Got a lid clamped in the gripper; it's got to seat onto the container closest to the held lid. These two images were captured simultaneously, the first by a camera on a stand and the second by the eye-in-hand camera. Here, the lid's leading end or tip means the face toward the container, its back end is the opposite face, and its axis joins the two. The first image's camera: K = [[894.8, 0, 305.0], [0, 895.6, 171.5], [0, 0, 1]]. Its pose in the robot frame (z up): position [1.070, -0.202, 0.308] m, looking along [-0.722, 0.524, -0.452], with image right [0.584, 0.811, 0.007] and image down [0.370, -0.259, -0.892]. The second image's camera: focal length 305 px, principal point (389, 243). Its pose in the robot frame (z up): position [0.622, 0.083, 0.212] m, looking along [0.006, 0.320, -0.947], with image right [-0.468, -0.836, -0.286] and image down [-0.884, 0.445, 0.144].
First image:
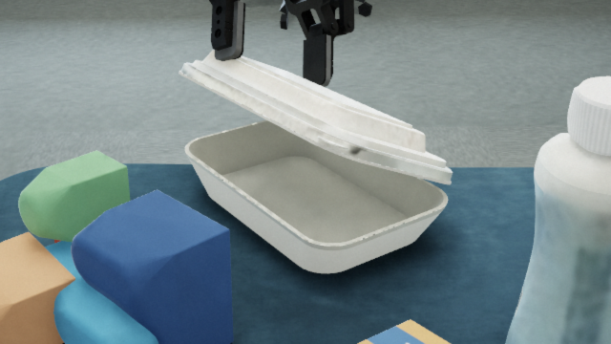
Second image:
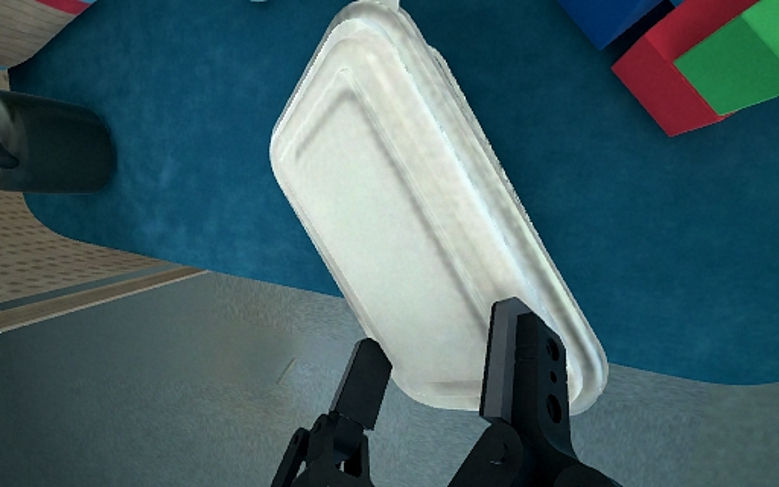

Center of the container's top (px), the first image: (309, 170)
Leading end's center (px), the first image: (308, 126)
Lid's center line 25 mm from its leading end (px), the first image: (321, 91)
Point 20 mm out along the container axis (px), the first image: (309, 144)
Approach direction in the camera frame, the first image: [-0.01, 0.89, 0.45]
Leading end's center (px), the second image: (403, 242)
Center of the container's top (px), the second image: (415, 219)
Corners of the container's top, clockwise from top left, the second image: (277, 138), (426, 23), (583, 319), (406, 382)
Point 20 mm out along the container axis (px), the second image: (407, 222)
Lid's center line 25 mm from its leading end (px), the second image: (371, 261)
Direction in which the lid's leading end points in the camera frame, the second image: [0.62, -0.36, 0.70]
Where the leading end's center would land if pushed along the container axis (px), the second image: (414, 235)
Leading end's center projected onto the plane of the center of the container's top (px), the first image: (308, 164)

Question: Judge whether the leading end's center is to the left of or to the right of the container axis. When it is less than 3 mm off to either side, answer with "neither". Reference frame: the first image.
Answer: neither

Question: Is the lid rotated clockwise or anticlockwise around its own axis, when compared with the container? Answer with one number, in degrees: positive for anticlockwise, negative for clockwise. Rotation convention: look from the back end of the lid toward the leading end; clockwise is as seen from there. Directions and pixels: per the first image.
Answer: 0

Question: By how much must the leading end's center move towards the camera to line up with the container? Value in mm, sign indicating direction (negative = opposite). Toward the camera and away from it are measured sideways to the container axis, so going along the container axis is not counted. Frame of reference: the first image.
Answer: 9

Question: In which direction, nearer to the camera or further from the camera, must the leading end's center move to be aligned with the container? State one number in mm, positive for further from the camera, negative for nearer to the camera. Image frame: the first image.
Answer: -9

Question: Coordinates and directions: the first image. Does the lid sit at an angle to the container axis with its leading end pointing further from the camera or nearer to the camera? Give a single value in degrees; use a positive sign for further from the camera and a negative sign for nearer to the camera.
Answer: -18

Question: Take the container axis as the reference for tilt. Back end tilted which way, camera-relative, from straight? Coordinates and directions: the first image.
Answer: Away from the camera.

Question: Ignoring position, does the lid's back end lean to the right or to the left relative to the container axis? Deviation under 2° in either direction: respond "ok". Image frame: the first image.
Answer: Right

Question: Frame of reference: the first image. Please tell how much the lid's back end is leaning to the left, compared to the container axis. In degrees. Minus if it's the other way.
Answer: -20

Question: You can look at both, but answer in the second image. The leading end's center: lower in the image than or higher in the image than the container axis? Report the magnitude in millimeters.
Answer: Lower, 9 mm

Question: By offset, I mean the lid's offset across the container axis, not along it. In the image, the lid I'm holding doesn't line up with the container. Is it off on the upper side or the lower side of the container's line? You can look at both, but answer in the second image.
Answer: lower
